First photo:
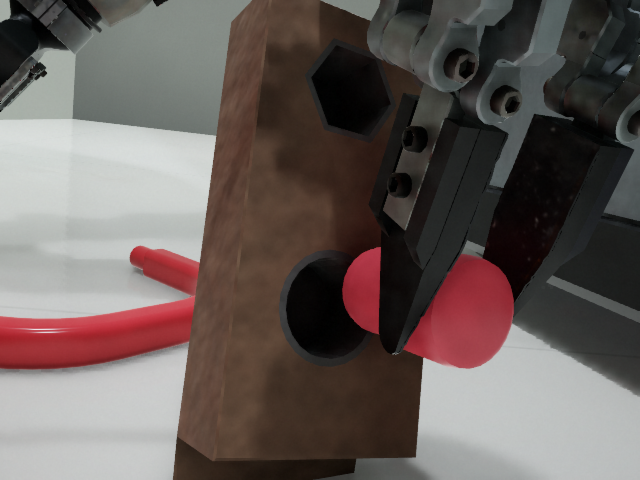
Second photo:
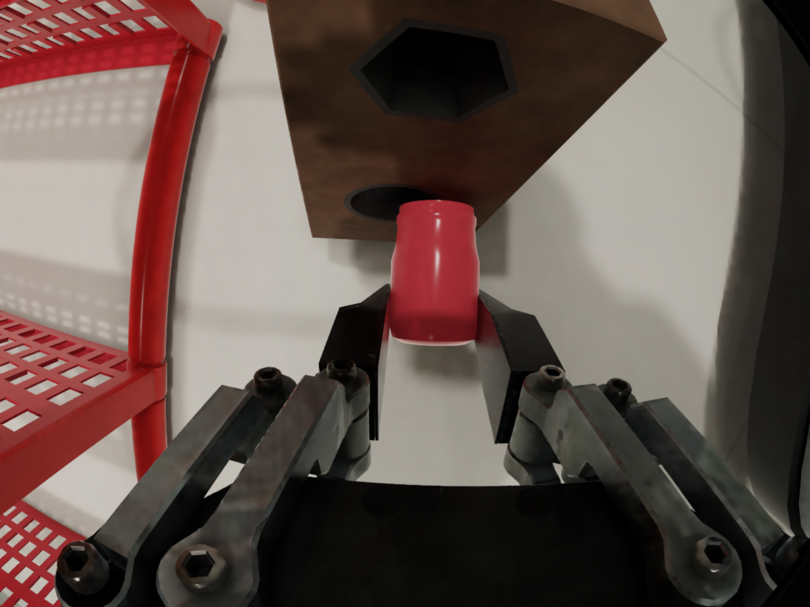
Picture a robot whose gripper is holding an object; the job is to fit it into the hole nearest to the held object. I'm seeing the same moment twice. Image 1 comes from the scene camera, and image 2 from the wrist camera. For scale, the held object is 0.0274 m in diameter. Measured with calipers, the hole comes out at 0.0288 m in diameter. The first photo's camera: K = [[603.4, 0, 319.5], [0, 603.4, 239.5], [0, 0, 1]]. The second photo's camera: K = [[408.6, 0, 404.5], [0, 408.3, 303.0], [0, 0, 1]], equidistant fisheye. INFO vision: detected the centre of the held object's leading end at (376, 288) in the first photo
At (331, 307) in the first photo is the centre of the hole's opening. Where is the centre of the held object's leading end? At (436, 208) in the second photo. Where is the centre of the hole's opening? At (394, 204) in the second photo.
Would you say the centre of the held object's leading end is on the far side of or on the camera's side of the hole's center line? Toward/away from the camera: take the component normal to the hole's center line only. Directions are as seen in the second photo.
Camera's side
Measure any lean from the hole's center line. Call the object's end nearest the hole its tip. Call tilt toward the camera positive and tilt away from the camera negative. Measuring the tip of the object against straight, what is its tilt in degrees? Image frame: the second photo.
+9°
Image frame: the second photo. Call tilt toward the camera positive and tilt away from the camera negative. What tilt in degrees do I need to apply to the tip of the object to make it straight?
-9°
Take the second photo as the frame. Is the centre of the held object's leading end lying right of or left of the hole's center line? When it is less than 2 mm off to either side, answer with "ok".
Right
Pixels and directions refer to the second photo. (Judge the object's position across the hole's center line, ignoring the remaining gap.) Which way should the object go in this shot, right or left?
It should go left.
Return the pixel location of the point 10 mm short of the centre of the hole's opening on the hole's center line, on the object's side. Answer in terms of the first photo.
(350, 308)
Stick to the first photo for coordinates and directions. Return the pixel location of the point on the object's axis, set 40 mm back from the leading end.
(472, 314)
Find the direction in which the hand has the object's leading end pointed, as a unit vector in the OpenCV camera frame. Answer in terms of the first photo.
[-0.49, -0.08, 0.87]
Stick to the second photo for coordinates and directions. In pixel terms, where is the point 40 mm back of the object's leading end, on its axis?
(433, 335)
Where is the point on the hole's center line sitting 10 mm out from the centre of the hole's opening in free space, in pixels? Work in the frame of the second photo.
(393, 233)
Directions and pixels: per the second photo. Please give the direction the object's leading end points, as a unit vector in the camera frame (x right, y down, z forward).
[0.03, -1.00, -0.01]
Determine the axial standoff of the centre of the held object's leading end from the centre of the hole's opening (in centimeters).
0.33 cm
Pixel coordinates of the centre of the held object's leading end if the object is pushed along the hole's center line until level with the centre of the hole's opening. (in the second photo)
(436, 199)
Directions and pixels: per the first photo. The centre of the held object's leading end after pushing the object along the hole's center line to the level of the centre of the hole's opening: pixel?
(370, 288)
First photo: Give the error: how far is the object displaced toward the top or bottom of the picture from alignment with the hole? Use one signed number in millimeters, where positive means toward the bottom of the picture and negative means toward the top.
-5.8 mm
